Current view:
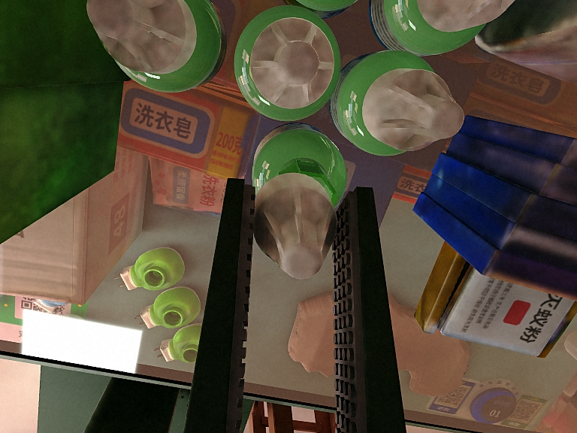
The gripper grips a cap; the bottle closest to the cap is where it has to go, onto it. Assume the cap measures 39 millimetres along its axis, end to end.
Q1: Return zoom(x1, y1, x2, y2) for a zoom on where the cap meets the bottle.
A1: zoom(220, 120, 390, 290)
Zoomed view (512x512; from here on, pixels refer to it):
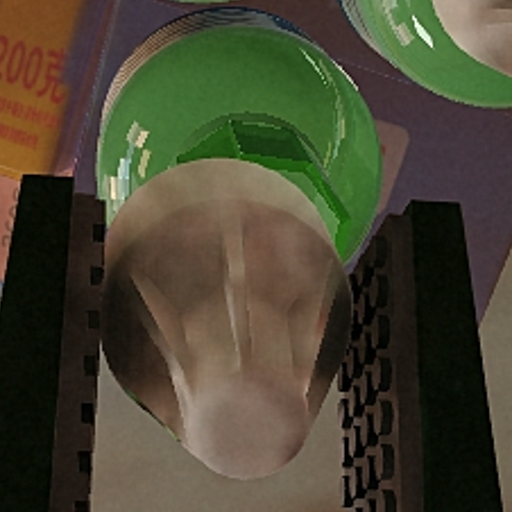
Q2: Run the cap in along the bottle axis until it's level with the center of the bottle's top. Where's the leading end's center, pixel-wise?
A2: [215, 264]
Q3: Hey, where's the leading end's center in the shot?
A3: [216, 272]
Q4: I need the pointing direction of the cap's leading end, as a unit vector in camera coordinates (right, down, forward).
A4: [-0.06, -0.35, 0.94]
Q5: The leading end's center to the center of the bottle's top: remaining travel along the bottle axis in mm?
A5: 3 mm
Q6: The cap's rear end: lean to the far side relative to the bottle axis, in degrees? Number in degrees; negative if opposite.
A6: -1.6
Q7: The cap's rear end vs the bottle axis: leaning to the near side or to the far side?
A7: Near side
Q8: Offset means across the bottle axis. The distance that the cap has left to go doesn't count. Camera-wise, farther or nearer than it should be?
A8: Farther
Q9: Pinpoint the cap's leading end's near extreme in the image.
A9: [187, 161]
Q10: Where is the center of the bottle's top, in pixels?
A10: [261, 240]
